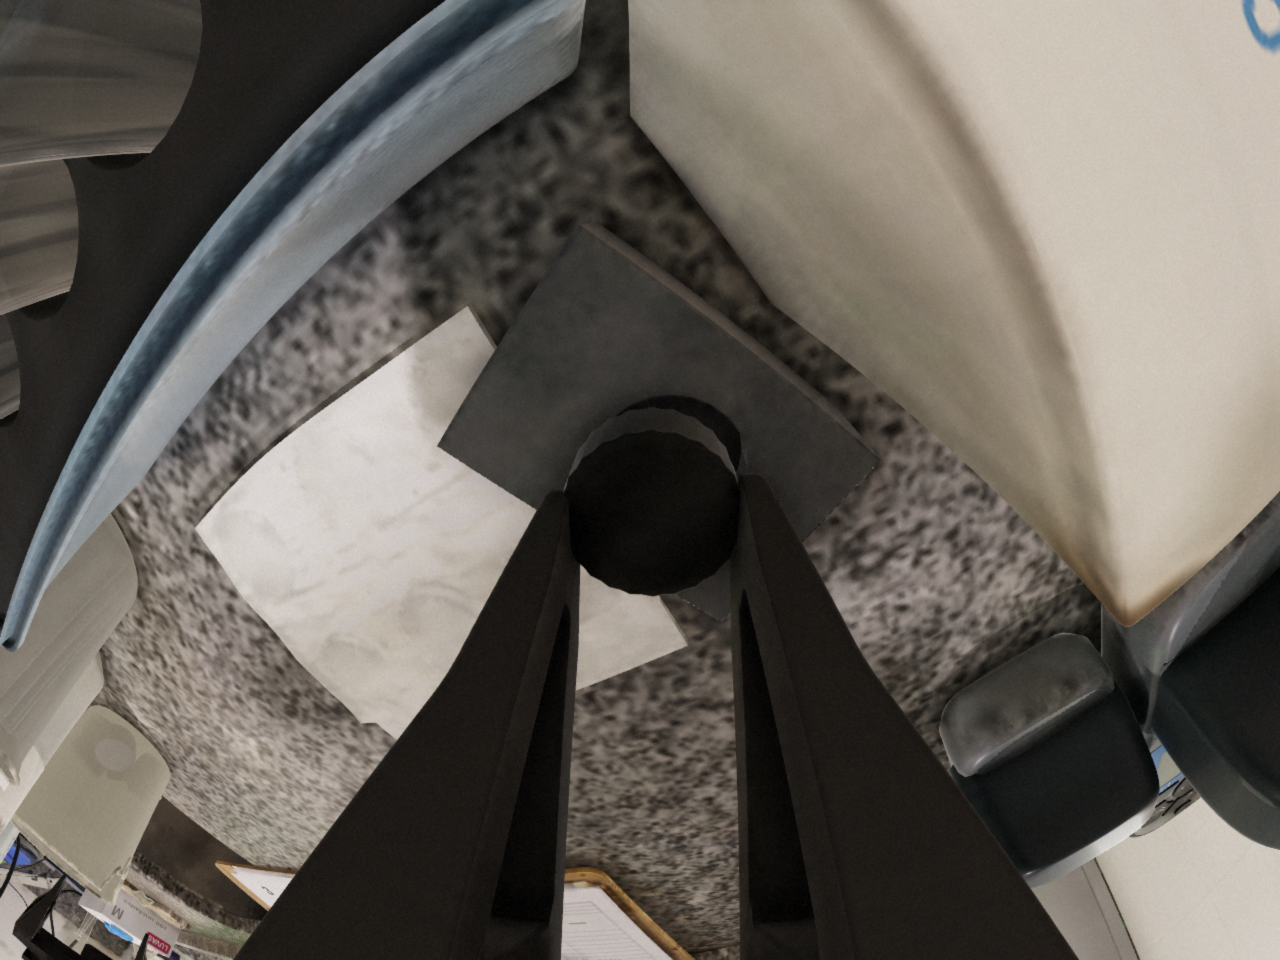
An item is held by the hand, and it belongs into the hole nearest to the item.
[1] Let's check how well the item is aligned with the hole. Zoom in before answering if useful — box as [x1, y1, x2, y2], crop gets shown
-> [440, 320, 820, 700]
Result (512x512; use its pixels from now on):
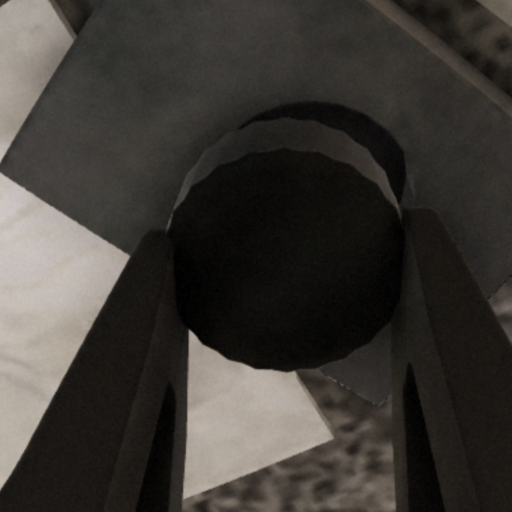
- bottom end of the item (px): (286, 221)
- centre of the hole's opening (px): (310, 201)
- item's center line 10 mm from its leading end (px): (286, 259)
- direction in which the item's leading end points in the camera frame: [0.02, -0.39, 0.92]
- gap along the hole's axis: 10.9 mm
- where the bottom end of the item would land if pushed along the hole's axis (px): (286, 182)
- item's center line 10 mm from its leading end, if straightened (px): (287, 264)
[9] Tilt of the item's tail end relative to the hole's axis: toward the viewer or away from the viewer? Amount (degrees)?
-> toward, 4°
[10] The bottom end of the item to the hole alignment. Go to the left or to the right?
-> right
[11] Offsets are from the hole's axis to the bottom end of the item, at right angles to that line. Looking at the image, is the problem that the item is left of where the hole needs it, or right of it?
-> It's left of it.
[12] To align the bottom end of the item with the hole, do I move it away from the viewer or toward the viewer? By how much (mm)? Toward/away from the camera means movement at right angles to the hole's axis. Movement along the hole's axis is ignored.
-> away, 2.8 mm
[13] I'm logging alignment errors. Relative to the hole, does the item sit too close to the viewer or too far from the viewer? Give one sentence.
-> It sits too close to the viewer.
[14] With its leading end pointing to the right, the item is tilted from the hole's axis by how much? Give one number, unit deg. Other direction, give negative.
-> 0
